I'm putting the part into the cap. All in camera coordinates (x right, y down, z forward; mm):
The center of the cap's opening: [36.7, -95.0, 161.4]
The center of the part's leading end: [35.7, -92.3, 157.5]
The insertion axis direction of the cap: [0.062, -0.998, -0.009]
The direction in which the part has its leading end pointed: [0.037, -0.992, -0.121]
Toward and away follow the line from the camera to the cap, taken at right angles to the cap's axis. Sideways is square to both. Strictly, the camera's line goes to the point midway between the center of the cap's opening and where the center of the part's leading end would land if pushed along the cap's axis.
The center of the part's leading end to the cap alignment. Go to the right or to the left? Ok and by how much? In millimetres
right, 0.2 mm

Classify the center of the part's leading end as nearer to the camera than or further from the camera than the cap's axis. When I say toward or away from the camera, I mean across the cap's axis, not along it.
nearer

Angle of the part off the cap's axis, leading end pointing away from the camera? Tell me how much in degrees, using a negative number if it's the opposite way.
-7
